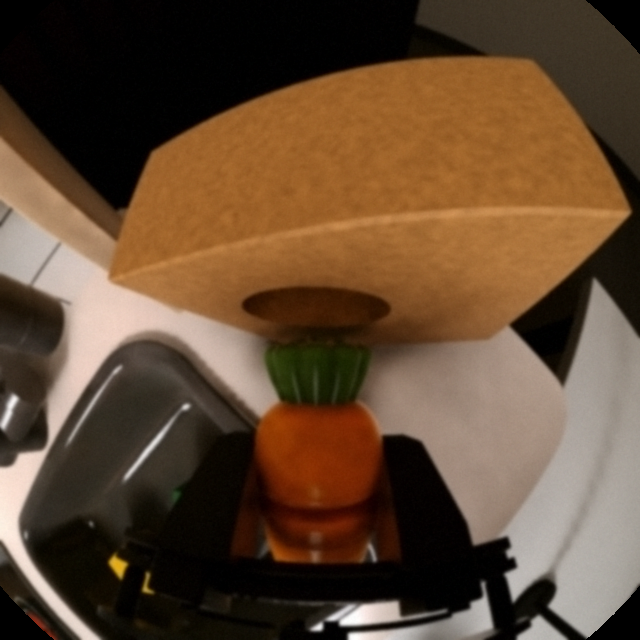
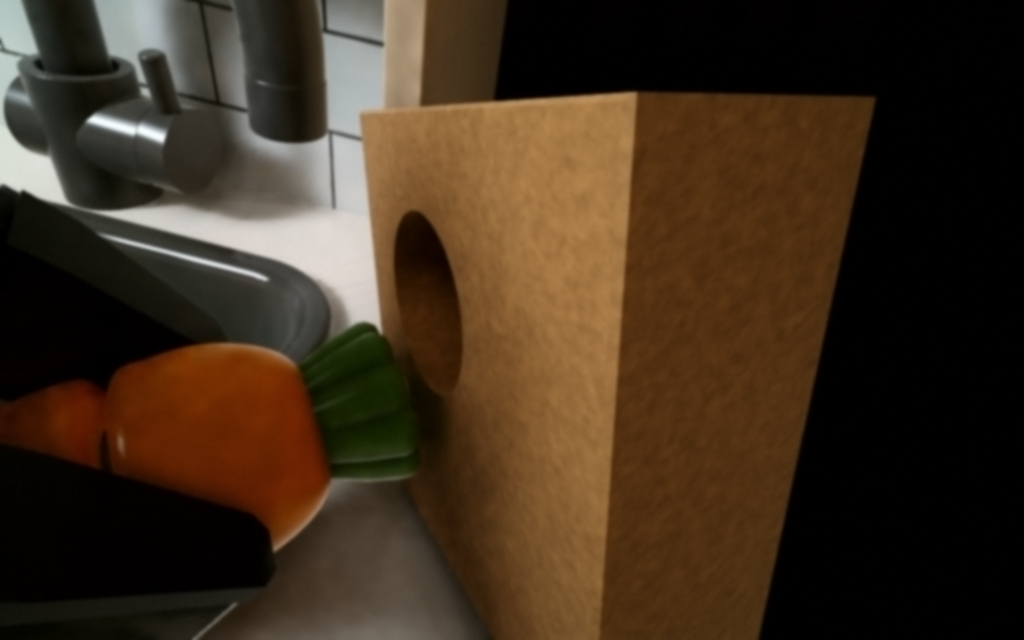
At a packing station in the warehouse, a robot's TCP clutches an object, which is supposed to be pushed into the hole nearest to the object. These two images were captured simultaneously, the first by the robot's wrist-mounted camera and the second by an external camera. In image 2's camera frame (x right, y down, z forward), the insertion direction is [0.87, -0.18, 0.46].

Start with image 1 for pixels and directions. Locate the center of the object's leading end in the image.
[317, 336]
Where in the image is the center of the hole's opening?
[316, 311]
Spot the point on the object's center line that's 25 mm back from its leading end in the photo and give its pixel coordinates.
[318, 422]
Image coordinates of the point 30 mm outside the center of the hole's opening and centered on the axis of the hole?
[312, 449]
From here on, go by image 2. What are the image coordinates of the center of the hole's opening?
[423, 304]
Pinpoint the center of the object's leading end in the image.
[408, 391]
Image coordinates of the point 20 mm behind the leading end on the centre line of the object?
[304, 425]
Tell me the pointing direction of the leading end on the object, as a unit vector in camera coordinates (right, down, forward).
[0.87, -0.26, 0.43]
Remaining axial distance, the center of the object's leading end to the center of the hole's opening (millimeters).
2.0 mm
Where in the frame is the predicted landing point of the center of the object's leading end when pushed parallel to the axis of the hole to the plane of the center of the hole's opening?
[418, 388]
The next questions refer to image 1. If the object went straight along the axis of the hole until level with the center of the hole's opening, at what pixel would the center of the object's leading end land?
[318, 330]
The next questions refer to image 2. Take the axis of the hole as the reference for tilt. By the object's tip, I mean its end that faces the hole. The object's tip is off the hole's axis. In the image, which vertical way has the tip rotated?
Up
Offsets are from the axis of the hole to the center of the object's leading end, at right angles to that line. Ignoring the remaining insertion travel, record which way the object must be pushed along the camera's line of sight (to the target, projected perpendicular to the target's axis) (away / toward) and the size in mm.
Toward, 14.6 mm
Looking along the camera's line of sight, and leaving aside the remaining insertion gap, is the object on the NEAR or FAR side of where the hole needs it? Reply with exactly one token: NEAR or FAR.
FAR
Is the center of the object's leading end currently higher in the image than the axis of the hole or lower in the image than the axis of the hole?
lower
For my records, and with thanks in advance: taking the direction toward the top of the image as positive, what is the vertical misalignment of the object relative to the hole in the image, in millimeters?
-15.1 mm
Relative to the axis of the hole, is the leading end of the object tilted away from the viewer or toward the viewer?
toward
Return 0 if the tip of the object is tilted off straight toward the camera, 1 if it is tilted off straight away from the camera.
0
